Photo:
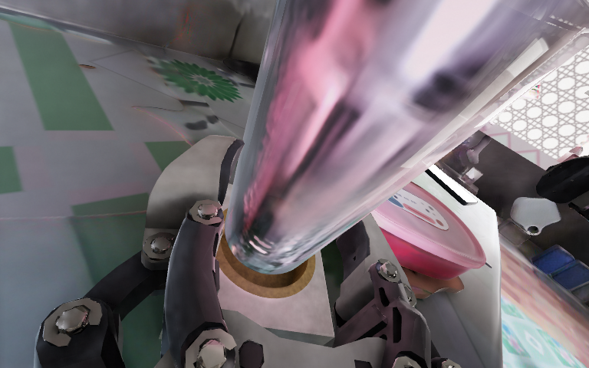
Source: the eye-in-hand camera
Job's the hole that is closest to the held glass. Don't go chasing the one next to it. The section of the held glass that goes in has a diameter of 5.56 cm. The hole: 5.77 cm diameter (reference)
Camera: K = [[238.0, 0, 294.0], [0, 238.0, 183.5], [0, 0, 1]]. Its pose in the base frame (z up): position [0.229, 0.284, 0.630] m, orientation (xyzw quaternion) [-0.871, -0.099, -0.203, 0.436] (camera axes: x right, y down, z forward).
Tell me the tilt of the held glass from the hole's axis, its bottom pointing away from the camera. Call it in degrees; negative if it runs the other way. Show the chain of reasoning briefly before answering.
Bottom at (267, 233)
50 mm back along its center line: (301, 181)
If it were straight, that would be at (306, 171)
The difference has a component of 9.3 px nearer to the camera
At about 1.03 px/mm, that's 9.3 / 1.03 = 9.0 mm
Its upper end leans asin(9.0 / 50) = 10° that way, so its bottom points further from the camera
=> +10

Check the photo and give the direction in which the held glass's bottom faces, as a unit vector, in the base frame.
[0.05, 0.17, -0.98]

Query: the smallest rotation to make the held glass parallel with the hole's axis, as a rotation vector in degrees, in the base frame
[-10, 3, 0]

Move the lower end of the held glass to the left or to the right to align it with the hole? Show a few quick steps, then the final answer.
Bottom at (267, 233), hole at (267, 242)
Gap along the axis ≈ 7.0 mm
Pushed straight in, it lands at (263, 239)
Its miss has a component of 4.6 px to the left
Scale that way ≈ 1.6 px/mm
Offset = 4.6 / 1.6 = 2.9 mm
=> Right

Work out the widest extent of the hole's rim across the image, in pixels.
94

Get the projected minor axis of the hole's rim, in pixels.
72

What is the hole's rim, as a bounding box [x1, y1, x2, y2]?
[220, 208, 308, 287]

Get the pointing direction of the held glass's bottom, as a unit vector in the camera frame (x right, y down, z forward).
[-0.39, 0.62, 0.68]

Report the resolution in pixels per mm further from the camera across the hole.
1.2

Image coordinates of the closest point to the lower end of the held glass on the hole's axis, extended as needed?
(271, 236)
